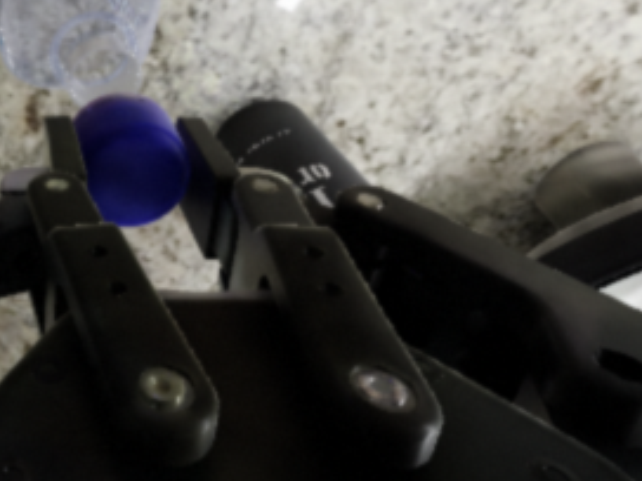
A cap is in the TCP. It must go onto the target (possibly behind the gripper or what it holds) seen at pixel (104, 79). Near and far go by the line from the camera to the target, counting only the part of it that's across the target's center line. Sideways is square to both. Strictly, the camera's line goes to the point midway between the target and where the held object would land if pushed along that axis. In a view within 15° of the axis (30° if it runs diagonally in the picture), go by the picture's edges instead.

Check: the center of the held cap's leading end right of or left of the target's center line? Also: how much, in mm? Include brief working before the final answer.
Leading end at (119, 143), target at (104, 79)
Gap along the axis ≈ 35.5 mm
Pushed straight on, it lands at (94, 82)
Its miss has a component of 10.3 px left
Scale that way ≈ 3.07 px/mm
Offset = 10.3 / 3.07 = 3.4 mm
=> 3.4 mm left
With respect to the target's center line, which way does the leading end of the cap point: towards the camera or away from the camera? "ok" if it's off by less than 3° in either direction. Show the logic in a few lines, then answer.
If it were straight, the cap would be seen about 37° from end-on
It's seen about 28° from end-on
Its rear end leans 37 - 28 = 9° towards the camera, so its leading end points away from the camera
=> Away
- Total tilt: 9°
